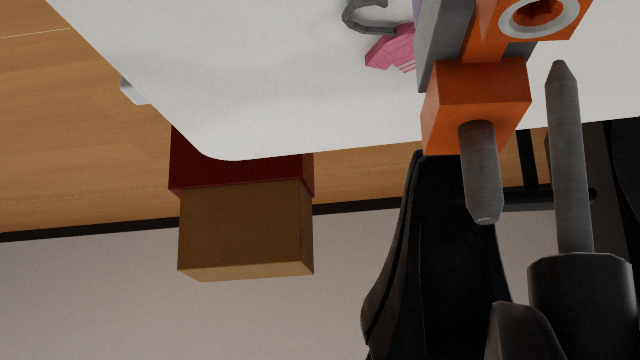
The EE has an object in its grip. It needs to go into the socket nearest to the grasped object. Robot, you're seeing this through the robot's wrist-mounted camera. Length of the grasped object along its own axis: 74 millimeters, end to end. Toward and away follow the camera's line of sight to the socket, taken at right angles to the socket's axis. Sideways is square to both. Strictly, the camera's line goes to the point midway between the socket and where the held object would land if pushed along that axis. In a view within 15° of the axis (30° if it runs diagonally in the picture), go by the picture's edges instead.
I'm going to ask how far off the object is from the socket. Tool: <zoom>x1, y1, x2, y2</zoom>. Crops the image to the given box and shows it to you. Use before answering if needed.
<zoom>390, 0, 640, 250</zoom>
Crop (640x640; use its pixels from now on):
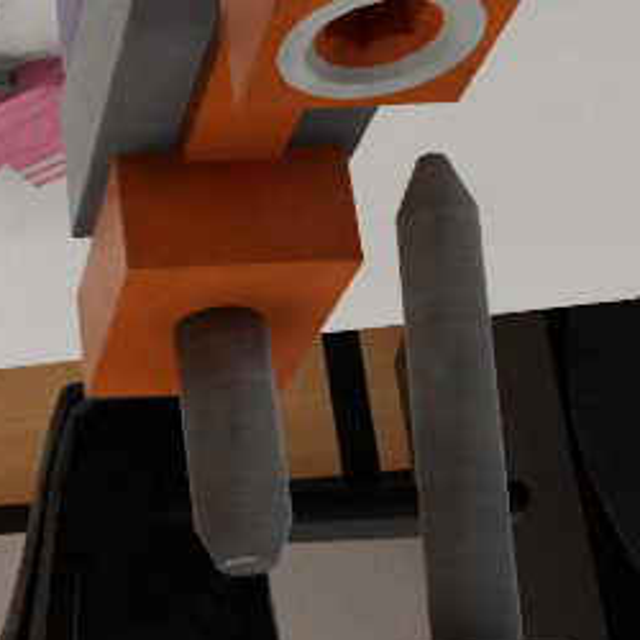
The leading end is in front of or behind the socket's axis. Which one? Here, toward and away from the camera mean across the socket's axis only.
Behind
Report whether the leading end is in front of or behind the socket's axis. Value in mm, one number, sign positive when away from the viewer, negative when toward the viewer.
7.5
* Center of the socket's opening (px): (379, 43)
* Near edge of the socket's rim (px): (372, 6)
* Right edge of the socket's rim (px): (451, 25)
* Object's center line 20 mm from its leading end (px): (453, 398)
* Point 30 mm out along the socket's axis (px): (444, 414)
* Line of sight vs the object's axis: 62 degrees
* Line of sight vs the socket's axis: 58 degrees
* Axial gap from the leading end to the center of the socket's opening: 6.3 mm
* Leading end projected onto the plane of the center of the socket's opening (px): (418, 86)
